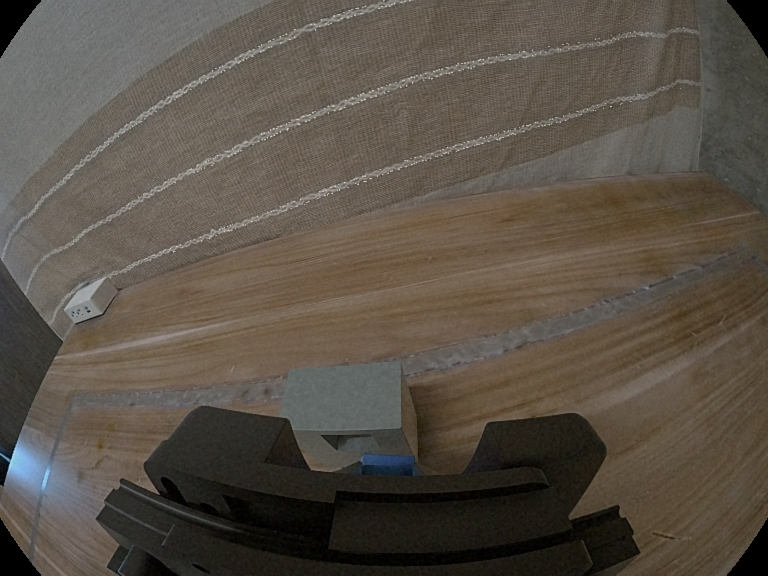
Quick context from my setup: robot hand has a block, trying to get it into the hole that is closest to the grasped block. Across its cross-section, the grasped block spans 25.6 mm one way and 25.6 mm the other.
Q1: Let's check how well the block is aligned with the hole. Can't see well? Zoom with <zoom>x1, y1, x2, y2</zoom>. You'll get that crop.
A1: <zoom>260, 350, 480, 570</zoom>
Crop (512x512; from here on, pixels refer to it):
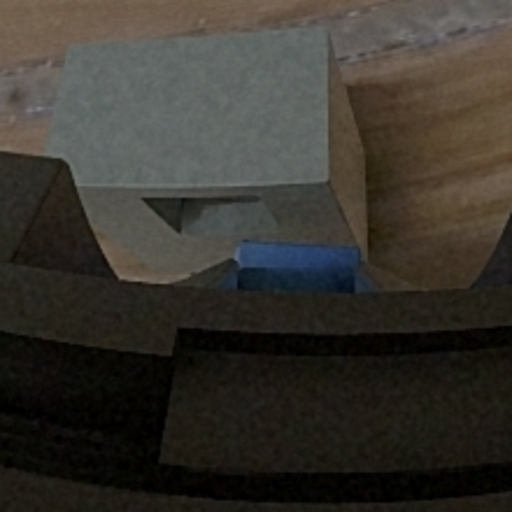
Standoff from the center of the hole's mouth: 9.3 mm
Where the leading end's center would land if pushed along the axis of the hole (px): x=292, y=219
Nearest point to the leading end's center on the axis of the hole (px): x=212, y=254
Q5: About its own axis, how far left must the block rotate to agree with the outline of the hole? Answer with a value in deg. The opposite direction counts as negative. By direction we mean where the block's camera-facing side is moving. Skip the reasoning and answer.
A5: 20
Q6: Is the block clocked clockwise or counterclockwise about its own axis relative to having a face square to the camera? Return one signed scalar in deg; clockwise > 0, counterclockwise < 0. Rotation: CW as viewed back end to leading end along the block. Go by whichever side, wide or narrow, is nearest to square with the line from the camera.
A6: 8
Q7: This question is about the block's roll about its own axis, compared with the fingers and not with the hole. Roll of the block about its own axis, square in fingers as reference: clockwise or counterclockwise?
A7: Clockwise
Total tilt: 2 degrees
